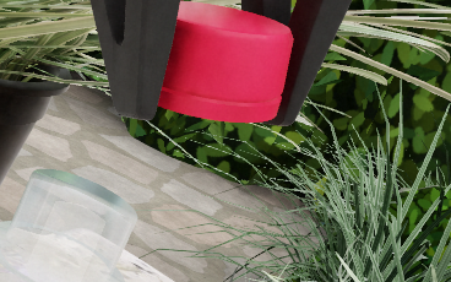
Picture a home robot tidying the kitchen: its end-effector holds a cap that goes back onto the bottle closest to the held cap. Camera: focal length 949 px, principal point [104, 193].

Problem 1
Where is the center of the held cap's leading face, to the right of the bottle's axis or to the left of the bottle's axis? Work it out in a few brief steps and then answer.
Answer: Bottom at [203, 98], bottle at [84, 195]
Gap along the axis ≈ 28.7 mm
Pushed straight on, it lands at [149, 215]
Its miss has a component of 66.7 px to the right
Scale that way ≈ 4.55 px/mm
Offset = 66.7 / 4.55 = 14.7 mm
Final answer: Right

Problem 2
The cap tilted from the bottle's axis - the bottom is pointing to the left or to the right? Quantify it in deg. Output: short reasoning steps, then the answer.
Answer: Bottom at [203, 98]
10 mm back along its center line: [212, 53]
If it were straight, that would be at [223, 55]
The difference has a component of 10.8 px to the left
At about 4.74 px/mm, that's 10.8 / 4.74 = 2.3 mm
Its upper end leans asin(2.3 / 10) = 13° that way, so its bottom points to the right
Final answer: 13° right

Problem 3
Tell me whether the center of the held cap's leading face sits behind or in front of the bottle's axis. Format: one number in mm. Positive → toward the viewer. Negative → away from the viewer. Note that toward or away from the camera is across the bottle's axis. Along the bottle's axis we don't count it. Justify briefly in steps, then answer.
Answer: Bottom at [203, 98], bottle at [84, 195]
Gap along the axis ≈ 28.7 mm
Pushed straight on, it lands at [149, 215]
Its miss has a component of 9.1 px away from the viewer
Scale that way ≈ 1.33 px/mm
Offset = 9.1 / 1.33 = 6.8 mm
Final answer: -6.8

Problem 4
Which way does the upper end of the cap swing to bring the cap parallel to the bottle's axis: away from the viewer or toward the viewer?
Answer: Away
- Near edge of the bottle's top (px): [75, 211]
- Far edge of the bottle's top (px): [93, 181]
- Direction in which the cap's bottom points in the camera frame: [-0.16, 0.92, 0.35]
